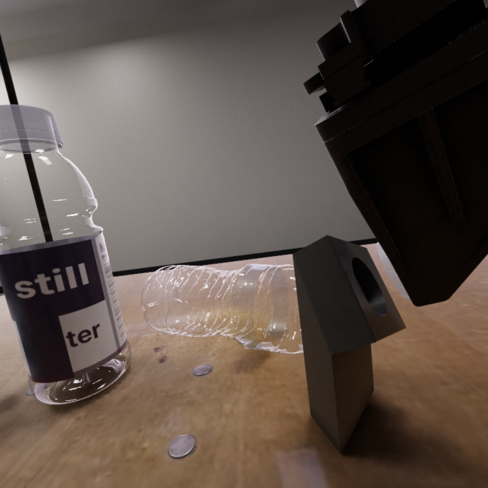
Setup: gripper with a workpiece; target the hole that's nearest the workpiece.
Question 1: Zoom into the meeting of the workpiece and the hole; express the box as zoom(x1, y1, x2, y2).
zoom(330, 220, 460, 350)
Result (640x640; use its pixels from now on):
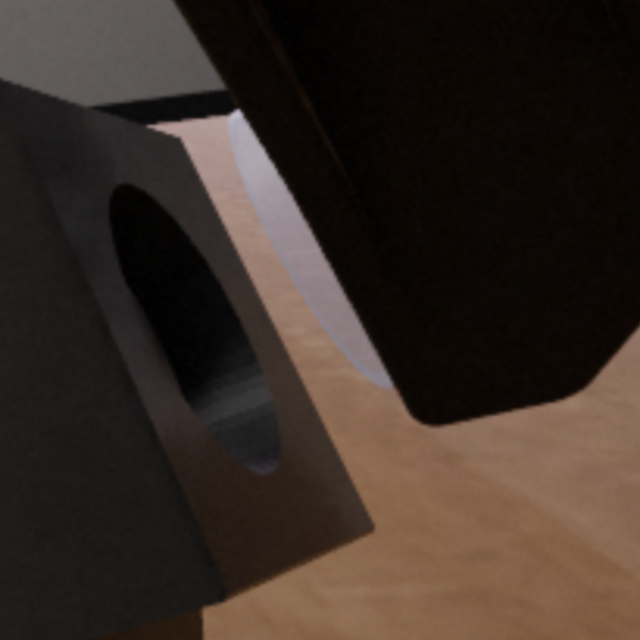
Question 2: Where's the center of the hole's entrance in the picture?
(195,322)
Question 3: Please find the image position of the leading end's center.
(312,244)
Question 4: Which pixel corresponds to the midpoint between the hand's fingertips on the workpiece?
(463,290)
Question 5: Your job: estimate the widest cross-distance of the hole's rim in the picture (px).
326 px
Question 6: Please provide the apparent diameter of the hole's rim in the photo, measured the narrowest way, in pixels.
88 px
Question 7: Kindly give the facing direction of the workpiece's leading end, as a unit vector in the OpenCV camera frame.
[-0.70, 0.46, 0.55]
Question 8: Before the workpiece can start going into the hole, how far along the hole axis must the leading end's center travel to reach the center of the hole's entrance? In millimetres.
12.8 mm
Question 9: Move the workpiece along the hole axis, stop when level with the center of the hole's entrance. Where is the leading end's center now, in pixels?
(182,298)
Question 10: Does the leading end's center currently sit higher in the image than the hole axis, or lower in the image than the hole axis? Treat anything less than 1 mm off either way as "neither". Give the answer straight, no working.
higher
